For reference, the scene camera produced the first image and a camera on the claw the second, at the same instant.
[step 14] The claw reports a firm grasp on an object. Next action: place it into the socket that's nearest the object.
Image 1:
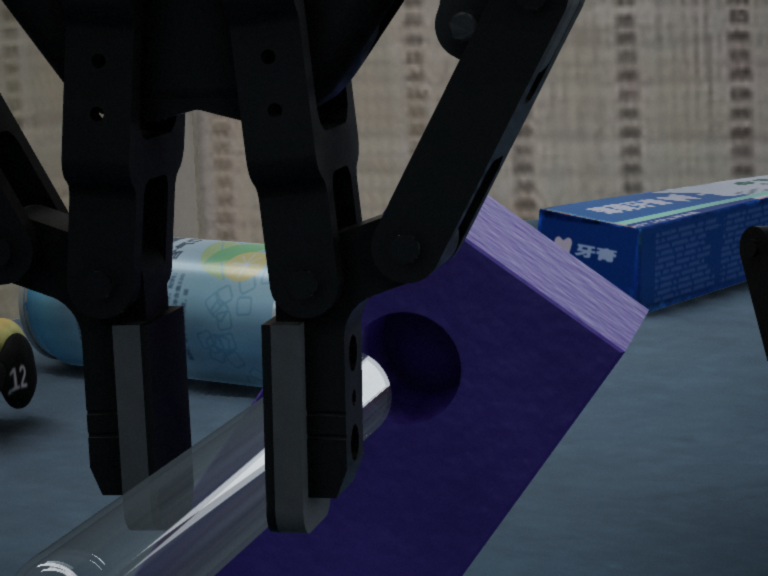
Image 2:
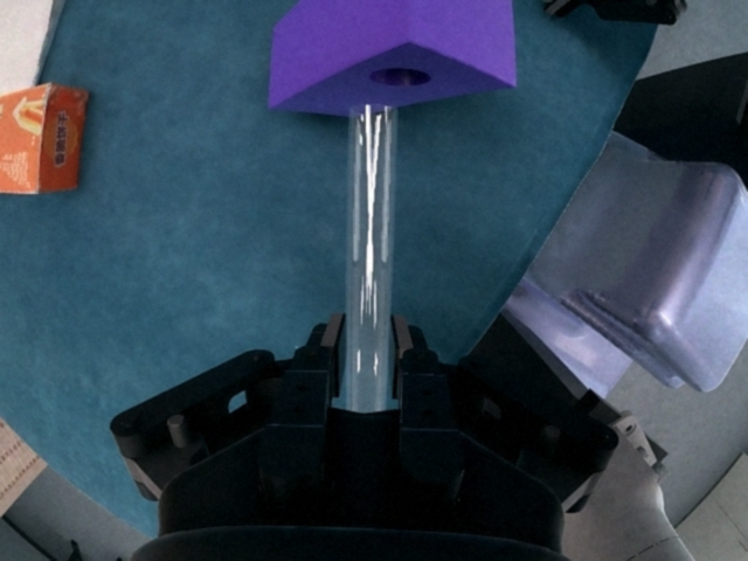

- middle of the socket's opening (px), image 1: [404, 368]
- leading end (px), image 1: [347, 394]
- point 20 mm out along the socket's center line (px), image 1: [387, 386]
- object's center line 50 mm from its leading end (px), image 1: [292, 437]
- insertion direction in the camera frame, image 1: [0.19, -0.16, 0.97]
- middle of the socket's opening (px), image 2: [399, 77]
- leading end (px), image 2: [373, 109]
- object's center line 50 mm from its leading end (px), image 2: [370, 229]
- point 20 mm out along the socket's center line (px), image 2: [398, 124]
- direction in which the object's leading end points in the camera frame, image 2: [0.03, -0.97, -0.25]
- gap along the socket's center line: 13.4 mm
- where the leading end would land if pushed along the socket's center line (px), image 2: [374, 79]
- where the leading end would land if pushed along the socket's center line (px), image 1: [359, 382]

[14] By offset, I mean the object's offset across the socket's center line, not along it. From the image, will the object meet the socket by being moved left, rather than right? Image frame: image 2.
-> No

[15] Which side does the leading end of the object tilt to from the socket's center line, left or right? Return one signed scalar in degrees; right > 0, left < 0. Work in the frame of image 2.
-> 0

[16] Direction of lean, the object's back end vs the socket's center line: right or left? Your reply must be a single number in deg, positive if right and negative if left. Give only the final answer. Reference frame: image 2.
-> 0

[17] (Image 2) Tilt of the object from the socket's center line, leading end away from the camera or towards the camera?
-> away

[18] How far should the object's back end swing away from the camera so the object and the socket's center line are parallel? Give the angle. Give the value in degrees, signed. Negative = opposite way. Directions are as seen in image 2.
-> +2

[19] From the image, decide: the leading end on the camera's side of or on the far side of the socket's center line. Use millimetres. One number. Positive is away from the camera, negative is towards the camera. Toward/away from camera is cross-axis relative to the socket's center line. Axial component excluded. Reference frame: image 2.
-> +2.7

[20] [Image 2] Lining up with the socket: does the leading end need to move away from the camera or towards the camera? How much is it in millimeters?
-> towards, 2.7 mm

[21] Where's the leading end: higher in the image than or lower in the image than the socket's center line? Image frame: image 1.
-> lower

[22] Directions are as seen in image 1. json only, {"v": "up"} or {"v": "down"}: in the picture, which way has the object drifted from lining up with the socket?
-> {"v": "down"}
